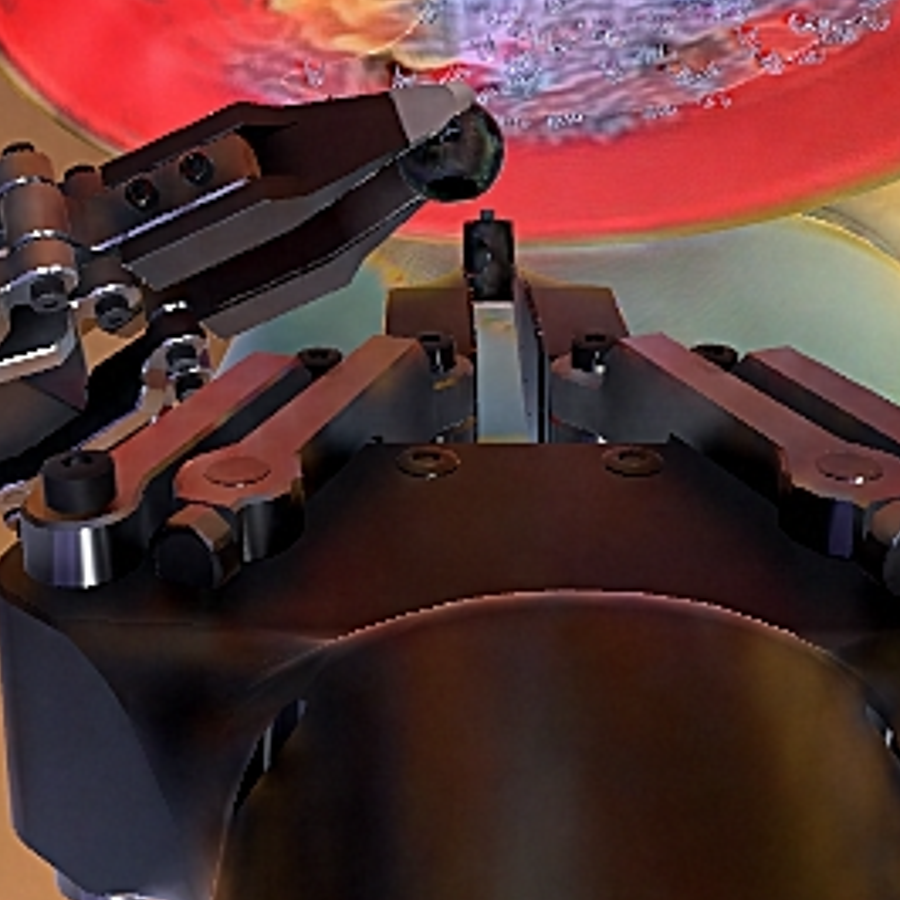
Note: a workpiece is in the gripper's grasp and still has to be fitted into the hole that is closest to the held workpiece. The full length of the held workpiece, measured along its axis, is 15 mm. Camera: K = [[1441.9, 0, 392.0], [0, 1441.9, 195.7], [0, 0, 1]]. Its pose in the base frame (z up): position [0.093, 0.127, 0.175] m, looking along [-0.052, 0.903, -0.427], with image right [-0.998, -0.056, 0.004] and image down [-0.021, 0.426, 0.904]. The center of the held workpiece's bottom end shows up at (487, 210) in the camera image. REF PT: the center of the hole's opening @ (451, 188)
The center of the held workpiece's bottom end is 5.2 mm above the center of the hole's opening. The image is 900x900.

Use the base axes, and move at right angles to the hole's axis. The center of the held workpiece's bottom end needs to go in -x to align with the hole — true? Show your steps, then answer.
Move right ≈ -5.7 mm, along [-0.99, -0.12, 0.00]
Move away from the camera ≈ 2.3 mm, along [-0.12, 0.99, 0.00]
x: -5.7 × -0.99 + 2.3 × -0.12 = 5.4 mm
=> No

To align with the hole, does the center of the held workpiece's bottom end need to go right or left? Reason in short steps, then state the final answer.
Leading end at (487, 210), hole at (451, 188)
Gap along the axis ≈ 5.2 mm
Pushed straight in, it lands at (486, 181)
Its miss has a component of 35.1 px right
Scale that way ≈ 6.12 px/mm
Offset = 35.1 / 6.12 = 5.7 mm
=> Left

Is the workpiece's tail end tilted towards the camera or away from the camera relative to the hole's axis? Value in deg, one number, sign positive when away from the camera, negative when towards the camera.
16

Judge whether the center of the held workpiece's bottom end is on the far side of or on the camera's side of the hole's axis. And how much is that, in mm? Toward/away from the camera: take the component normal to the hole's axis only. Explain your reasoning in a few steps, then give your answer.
Leading end at (487, 210), hole at (451, 188)
Gap along the axis ≈ 5.2 mm
Pushed straight in, it lands at (486, 181)
Its miss has a component of 6.0 px towards the camera
Scale that way ≈ 2.64 px/mm
Offset = 6.0 / 2.64 = 2.3 mm
=> Camera's side, 2.3 mm

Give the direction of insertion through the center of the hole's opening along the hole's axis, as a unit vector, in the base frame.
[0.00, 0.00, -1.00]

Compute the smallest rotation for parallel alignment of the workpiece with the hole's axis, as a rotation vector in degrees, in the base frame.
[16, 1, 0]
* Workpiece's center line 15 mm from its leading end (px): (489, 302)
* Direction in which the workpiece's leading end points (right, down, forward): [-0.01, -0.99, 0.16]
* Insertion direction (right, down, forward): [0.00, -0.90, 0.43]
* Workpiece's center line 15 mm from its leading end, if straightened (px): (490, 296)
